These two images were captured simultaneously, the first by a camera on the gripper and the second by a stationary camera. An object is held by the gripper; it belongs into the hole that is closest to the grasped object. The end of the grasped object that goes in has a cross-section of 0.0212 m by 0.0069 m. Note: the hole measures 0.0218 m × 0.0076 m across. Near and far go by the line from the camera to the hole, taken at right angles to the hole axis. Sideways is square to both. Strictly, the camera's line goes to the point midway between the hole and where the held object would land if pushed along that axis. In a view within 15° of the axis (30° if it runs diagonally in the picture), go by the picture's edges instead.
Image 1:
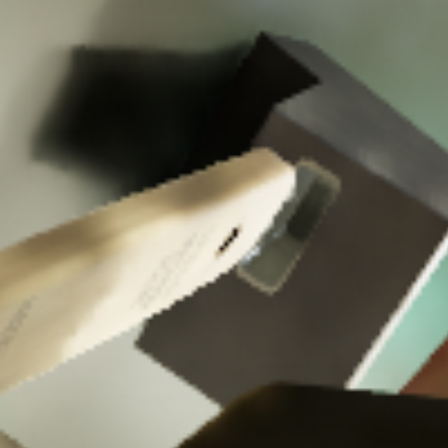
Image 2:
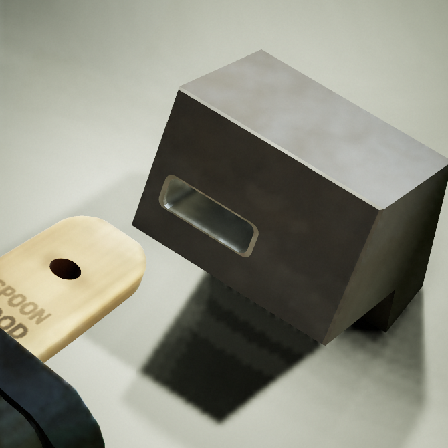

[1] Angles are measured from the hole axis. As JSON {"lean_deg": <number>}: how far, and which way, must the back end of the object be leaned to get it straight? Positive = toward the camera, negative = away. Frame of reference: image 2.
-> {"lean_deg": 2}
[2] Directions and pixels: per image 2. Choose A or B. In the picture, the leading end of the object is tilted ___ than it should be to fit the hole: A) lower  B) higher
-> B
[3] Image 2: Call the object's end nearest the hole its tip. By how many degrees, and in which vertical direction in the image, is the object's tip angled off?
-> 3° up
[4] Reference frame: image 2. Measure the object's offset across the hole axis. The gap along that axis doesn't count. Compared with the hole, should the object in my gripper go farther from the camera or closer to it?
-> It should go closer to the camera.
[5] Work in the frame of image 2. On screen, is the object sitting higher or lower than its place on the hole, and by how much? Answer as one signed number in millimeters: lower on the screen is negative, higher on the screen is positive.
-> +4.5 mm
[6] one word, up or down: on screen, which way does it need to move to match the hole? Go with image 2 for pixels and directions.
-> down
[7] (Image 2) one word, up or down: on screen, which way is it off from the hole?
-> up
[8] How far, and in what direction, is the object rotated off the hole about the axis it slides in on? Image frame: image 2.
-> 3 degrees clockwise
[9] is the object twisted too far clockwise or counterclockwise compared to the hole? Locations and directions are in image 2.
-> clockwise
